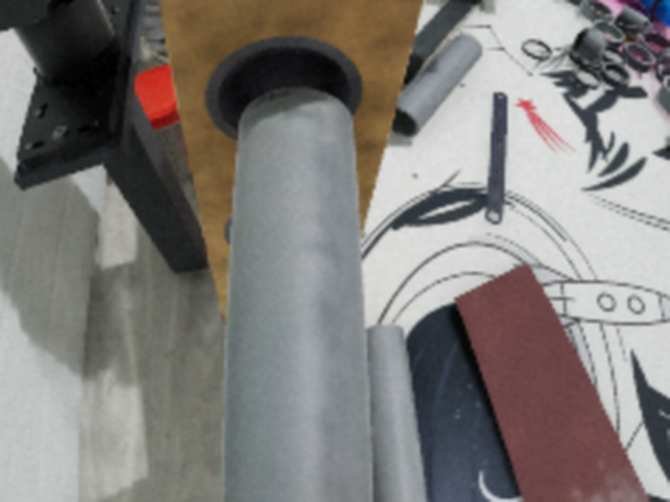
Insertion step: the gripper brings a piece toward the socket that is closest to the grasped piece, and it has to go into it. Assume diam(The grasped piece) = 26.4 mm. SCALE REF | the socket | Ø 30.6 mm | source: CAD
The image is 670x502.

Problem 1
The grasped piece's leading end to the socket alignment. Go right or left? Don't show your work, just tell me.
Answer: Left
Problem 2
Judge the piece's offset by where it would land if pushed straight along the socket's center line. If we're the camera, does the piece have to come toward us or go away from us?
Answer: toward us
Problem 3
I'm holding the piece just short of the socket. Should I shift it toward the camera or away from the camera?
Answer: I should shift it toward the camera.
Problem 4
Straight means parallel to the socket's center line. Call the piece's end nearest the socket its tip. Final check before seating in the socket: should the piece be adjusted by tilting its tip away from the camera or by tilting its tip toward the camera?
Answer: It should be adjusted by tilting its tip 2° away from the camera.
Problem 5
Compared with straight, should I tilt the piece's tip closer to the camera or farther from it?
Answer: Farther from the camera.
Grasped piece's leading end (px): (296, 126)
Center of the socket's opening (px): (284, 97)
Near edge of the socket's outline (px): (278, 47)
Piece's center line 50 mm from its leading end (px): (295, 321)
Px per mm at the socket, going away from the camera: 3.1
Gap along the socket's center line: 4.8 mm
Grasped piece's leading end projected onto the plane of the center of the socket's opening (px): (294, 113)
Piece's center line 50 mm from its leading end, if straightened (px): (319, 316)
